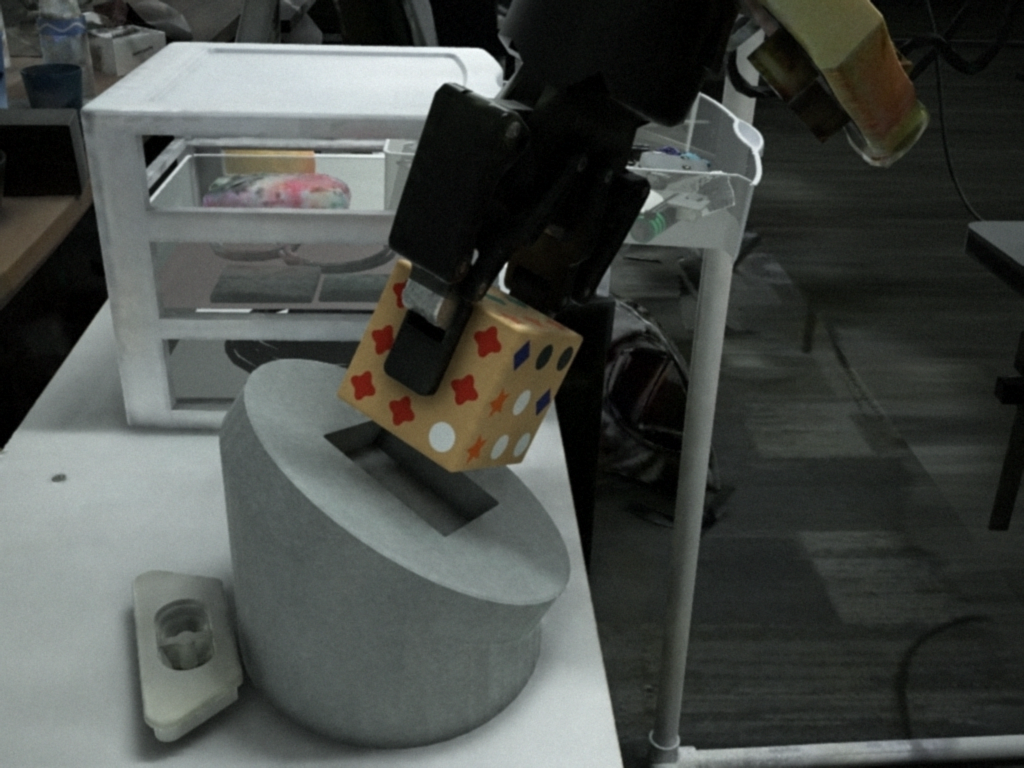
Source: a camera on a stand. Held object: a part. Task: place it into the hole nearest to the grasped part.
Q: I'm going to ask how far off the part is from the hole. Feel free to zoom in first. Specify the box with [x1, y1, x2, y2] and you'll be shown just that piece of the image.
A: [200, 230, 600, 630]
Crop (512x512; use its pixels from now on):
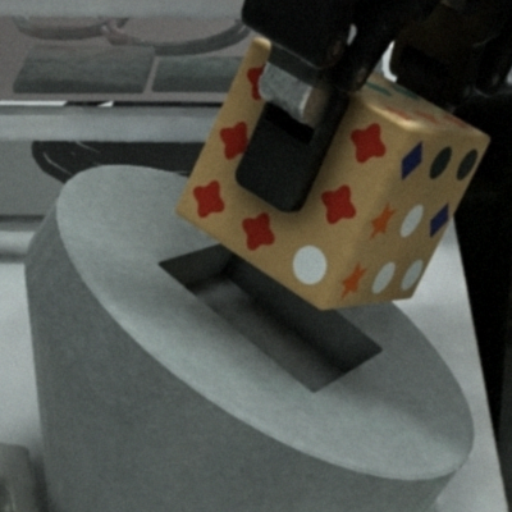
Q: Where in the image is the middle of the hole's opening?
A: [276, 308]
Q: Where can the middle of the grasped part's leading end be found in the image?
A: [295, 258]
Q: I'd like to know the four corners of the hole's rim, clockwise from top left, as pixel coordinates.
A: [155, 263], [244, 236], [384, 350], [313, 394]
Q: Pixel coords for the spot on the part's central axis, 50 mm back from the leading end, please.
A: [365, 111]
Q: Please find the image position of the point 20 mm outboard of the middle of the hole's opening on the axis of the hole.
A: [310, 258]
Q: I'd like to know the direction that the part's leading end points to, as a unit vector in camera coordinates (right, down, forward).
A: [-0.43, 0.88, 0.21]
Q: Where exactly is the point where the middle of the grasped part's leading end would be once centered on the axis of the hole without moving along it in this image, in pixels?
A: [306, 263]
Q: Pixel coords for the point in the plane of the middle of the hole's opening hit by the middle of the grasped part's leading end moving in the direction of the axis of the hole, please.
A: [264, 303]
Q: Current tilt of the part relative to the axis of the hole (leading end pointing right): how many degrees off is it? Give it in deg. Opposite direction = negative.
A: 8
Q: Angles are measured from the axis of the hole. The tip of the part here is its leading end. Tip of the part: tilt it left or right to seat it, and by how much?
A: Left by 8°
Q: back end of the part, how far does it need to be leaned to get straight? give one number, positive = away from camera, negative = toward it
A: -4°
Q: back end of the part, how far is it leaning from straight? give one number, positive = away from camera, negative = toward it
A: +4°
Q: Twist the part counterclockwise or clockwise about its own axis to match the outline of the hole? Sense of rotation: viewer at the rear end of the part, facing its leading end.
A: counterclockwise
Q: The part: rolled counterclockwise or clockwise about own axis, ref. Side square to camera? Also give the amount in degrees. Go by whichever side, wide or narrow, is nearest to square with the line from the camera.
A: clockwise, 26°
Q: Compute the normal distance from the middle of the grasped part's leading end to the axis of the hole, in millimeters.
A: 4.0 mm
